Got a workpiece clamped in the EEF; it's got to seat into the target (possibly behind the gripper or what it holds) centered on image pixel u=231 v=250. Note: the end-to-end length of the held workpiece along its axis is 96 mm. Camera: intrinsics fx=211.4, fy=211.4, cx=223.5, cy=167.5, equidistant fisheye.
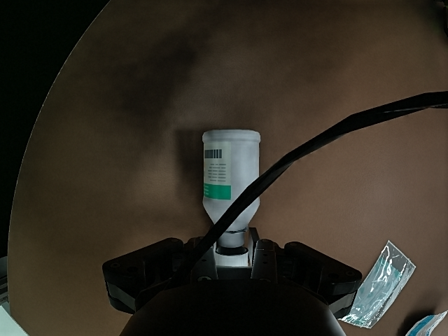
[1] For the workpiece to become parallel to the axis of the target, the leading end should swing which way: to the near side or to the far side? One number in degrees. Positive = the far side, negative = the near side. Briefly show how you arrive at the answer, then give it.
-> If it were straight, the workpiece would be seen about 72° from end-on
It's seen about 68° from end-on
Its rear end leans 72 - 68 = 4° to the near side, so its leading end points to the far side
So: -4
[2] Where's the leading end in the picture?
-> (230, 242)
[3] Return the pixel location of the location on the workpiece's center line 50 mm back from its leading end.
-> (231, 187)
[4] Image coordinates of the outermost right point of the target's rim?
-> (246, 249)
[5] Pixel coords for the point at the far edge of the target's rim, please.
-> (231, 245)
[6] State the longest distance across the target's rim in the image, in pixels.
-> 29 px
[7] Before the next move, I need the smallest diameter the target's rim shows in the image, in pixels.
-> 10 px
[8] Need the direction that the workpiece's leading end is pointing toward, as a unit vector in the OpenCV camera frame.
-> [0.00, 1.00, 0.04]
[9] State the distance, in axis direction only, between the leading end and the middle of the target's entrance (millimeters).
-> 5.7 mm
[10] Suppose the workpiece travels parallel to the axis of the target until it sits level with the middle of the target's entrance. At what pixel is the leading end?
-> (230, 248)
